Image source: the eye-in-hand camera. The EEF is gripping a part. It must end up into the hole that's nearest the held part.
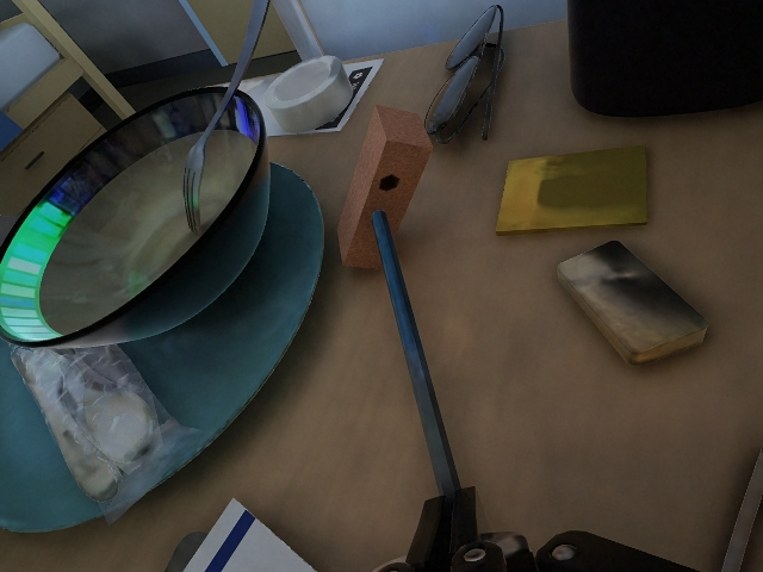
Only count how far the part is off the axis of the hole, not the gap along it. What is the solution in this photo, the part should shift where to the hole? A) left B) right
B

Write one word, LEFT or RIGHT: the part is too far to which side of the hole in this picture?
LEFT

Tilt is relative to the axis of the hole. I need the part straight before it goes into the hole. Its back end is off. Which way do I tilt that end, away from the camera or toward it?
Toward the camera.

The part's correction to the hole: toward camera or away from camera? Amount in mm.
Toward camera, 9.0 mm.
